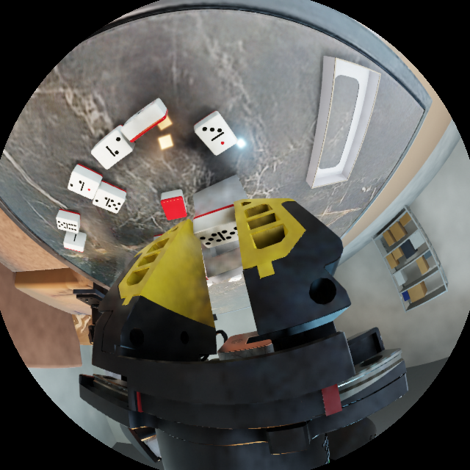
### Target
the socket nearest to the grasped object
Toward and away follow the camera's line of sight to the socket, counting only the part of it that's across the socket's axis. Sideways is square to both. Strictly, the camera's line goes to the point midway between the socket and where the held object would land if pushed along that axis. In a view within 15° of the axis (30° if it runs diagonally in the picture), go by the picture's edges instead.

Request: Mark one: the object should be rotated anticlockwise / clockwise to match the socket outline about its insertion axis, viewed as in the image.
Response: anticlockwise

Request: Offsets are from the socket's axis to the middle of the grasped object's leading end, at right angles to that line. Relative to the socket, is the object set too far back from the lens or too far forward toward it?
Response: Too far forward toward the lens, 4.0 mm.

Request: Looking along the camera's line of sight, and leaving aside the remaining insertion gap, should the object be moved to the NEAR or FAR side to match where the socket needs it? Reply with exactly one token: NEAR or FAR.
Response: FAR
